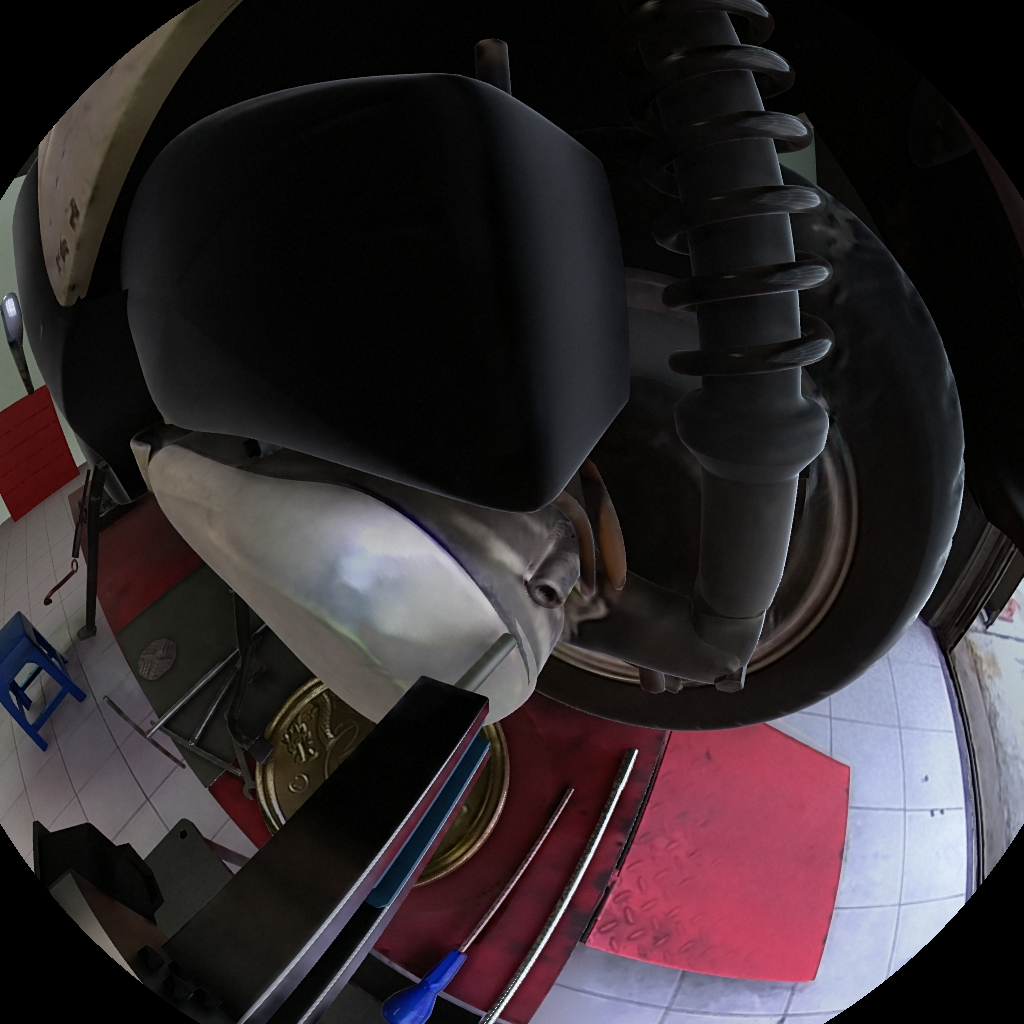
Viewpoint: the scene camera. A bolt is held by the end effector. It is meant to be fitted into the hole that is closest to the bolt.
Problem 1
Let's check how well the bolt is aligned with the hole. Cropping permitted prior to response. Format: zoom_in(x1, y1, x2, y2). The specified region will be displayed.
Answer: zoom_in(420, 560, 610, 750)
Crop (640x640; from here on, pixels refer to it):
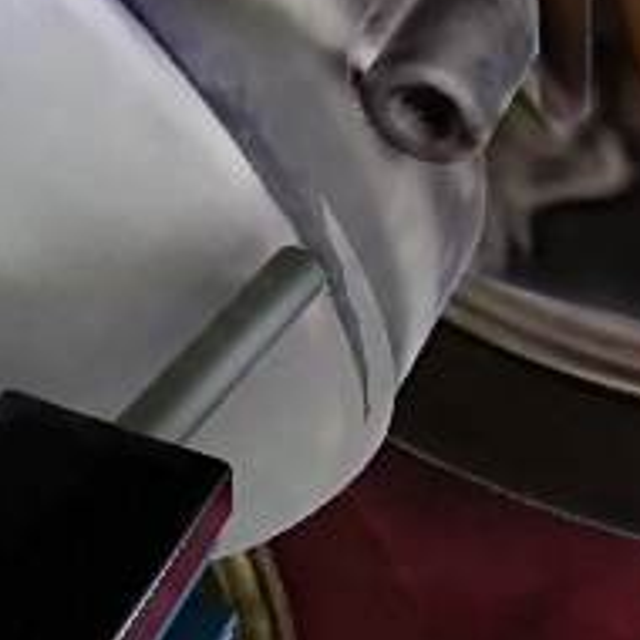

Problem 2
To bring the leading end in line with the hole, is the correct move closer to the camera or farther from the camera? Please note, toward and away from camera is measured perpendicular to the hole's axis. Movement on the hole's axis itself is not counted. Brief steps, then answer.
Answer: Leading end at (302, 267), hole at (420, 116)
Gap along the axis ≈ 20.8 mm
Pushed straight in, it lands at (393, 130)
Its miss has a component of 26.4 px farther from the camera
Scale that way ≈ 5.94 px/mm
Offset = 26.4 / 5.94 = 4.4 mm
Final answer: Closer

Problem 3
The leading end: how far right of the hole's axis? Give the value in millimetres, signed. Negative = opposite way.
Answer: -1.6

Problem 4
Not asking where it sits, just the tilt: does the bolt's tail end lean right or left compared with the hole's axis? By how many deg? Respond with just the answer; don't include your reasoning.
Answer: 6° left

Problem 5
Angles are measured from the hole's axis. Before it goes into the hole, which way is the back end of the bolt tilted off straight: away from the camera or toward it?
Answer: The back end is tilted 9° toward the camera.

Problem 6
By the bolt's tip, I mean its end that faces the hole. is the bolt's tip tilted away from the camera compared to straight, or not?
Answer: yes

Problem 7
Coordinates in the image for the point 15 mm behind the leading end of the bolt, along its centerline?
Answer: (219, 358)

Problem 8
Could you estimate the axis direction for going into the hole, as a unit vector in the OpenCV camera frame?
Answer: [0.46, -0.51, 0.72]

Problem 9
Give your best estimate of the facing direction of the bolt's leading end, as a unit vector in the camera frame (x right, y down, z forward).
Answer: [0.50, -0.34, 0.79]

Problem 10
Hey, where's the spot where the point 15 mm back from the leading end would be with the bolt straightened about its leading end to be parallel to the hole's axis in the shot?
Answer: (226, 379)
